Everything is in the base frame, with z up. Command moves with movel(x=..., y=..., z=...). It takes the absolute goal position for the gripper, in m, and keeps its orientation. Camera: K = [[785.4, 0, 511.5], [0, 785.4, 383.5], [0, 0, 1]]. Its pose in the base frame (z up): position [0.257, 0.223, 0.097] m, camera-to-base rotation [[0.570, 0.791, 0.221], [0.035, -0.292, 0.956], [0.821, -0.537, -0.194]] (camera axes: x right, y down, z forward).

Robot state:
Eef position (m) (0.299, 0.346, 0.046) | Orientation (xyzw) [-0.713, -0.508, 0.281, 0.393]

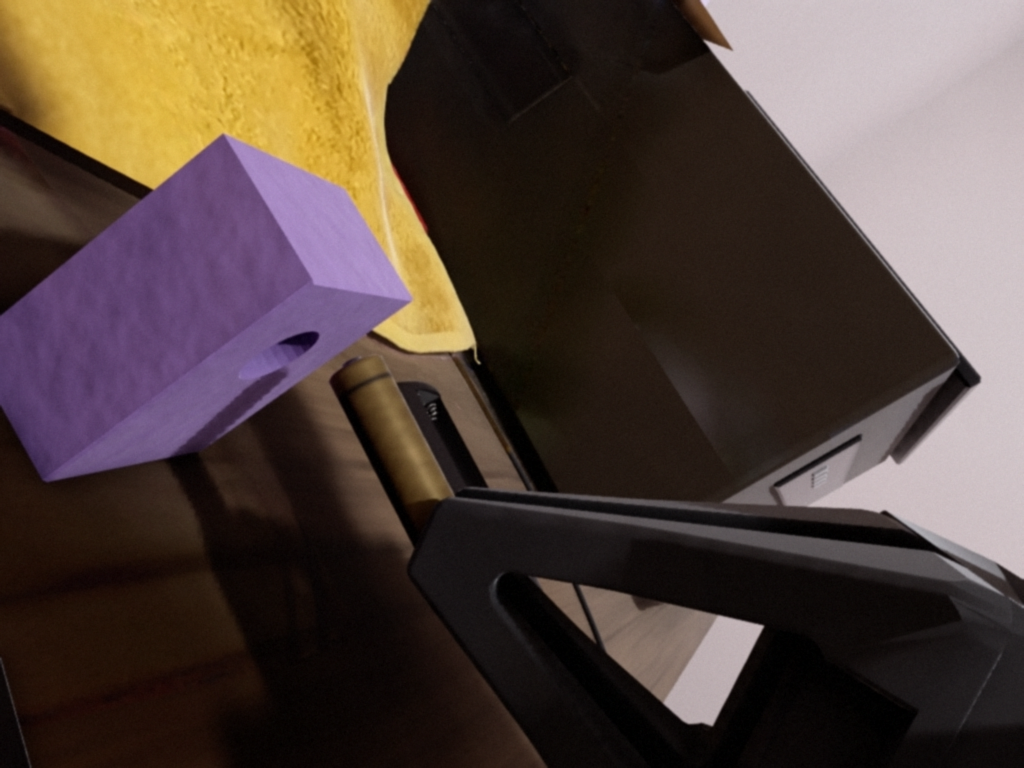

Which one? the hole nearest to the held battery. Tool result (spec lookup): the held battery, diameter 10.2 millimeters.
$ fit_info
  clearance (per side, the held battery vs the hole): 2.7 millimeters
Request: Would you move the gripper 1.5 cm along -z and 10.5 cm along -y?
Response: movel(x=0.299, y=0.241, z=0.031)
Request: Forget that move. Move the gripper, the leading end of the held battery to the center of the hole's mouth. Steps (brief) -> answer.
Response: Now at (0.299, 0.346, 0.046)
Move by (-0.008, 0.000, -0.010)
x: 0.299 - 0.008 = 0.291
y: 0.346 + 0.000 = 0.346
z: 0.046 - 0.010 = 0.036
So: movel(x=0.291, y=0.346, z=0.036)
